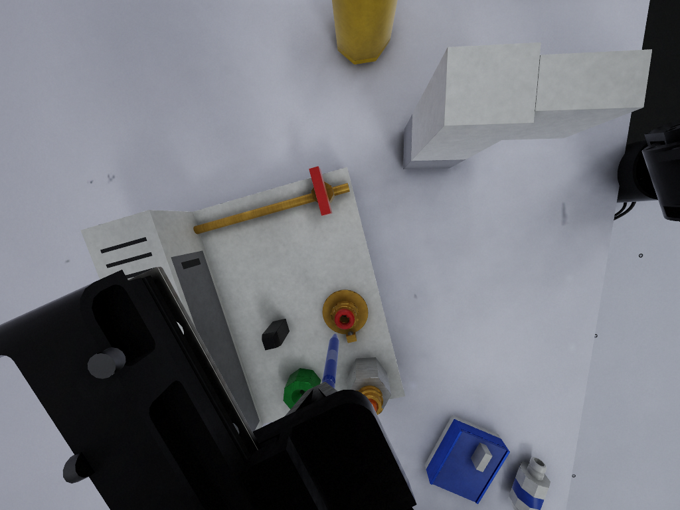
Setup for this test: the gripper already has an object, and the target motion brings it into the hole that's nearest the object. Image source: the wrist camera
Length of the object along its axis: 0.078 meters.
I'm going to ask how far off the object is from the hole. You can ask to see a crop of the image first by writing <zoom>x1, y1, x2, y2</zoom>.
<zoom>300, 280, 400, 380</zoom>
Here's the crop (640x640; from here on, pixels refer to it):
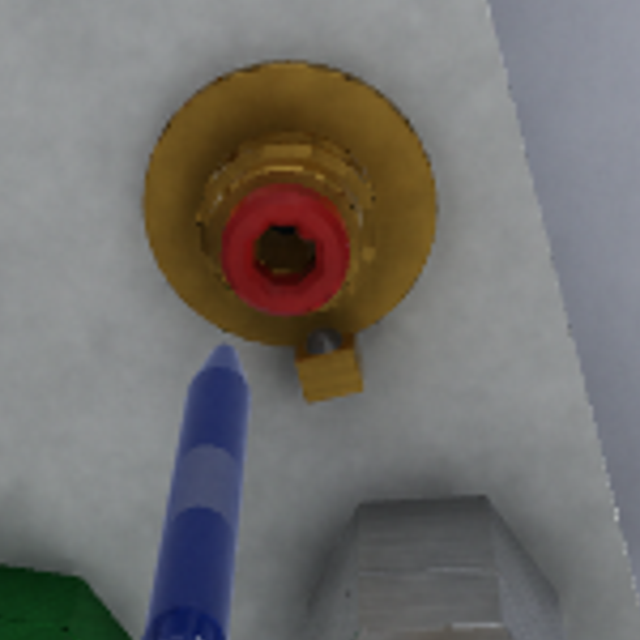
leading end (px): (224, 356)
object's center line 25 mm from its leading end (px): (210, 459)
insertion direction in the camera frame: [0.07, -0.14, 0.99]
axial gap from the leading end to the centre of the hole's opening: 22.8 mm
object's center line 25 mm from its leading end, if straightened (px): (204, 459)
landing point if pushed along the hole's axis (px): (238, 281)
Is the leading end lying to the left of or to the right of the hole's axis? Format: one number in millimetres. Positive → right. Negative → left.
-5.7
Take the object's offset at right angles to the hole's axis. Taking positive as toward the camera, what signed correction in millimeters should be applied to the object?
+4.4 mm
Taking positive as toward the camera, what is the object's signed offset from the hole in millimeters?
-4.4 mm
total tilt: 1°
